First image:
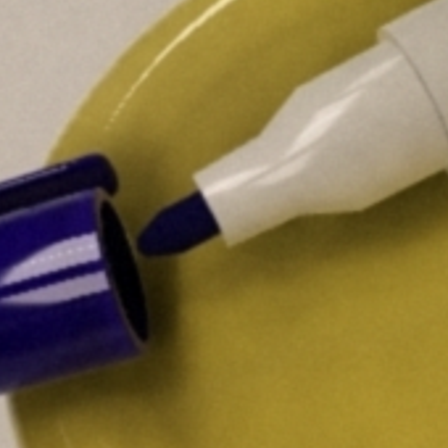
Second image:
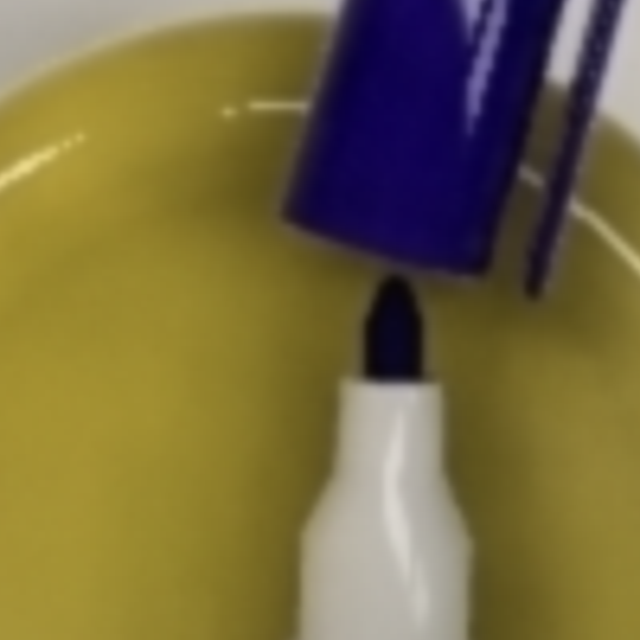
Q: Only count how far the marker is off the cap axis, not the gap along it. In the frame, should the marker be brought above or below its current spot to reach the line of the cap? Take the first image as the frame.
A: Below
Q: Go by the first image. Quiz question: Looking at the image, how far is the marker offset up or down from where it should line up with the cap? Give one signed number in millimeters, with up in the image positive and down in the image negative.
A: +1.5 mm
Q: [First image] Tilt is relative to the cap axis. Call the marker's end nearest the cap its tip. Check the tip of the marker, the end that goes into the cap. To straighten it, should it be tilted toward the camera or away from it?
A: Away from it
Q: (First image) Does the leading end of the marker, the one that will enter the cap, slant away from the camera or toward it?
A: toward
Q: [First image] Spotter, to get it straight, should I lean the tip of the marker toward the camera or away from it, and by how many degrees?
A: Away from the camera, 8.6°
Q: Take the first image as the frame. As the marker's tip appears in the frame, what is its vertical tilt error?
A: Tip tilted down
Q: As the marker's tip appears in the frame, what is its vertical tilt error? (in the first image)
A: Tip tilted down
